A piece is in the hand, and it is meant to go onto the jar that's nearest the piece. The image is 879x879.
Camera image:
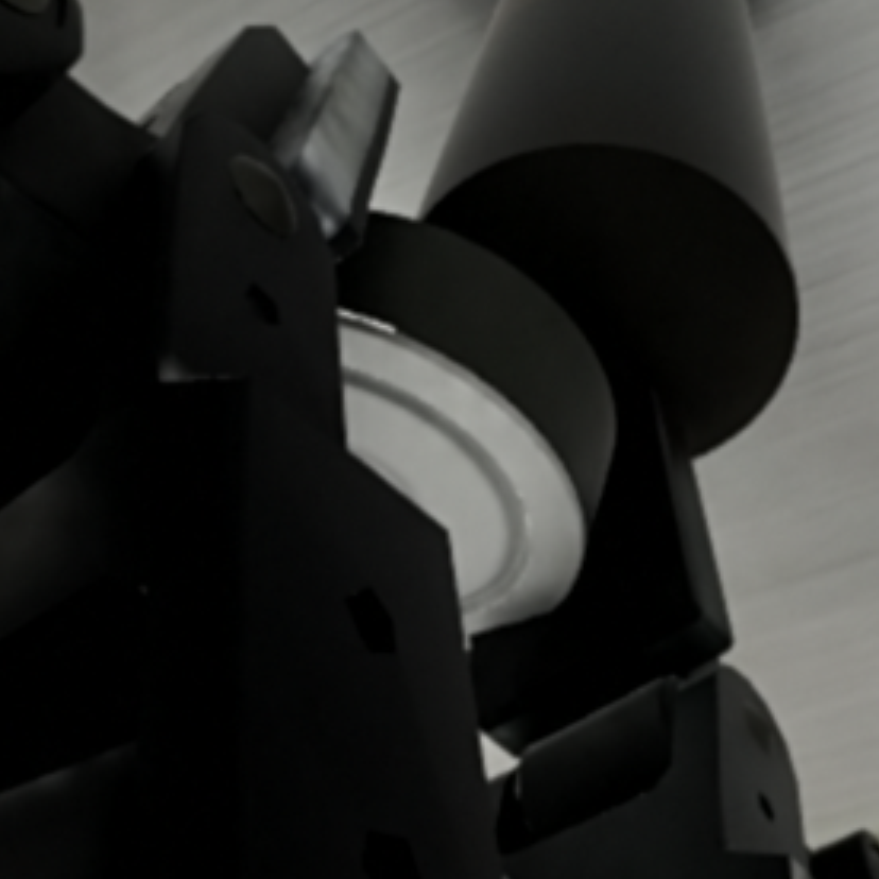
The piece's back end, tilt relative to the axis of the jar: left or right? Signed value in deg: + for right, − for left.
-6
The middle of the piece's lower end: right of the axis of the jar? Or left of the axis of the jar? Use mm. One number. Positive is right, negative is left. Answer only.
-17.3
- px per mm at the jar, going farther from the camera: 8.3
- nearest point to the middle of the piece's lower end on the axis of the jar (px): (582, 426)
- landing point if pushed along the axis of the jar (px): (420, 301)
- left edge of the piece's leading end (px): (180, 324)
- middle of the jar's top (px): (593, 328)
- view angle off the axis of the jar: 35°
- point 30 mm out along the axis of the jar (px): (566, 549)
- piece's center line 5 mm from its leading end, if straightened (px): (375, 430)
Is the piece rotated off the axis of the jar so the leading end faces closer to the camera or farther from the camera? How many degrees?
8° closer
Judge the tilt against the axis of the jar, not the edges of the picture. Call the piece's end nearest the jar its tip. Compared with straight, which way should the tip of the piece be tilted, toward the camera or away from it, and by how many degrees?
Away from the camera, 8°
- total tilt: 10°
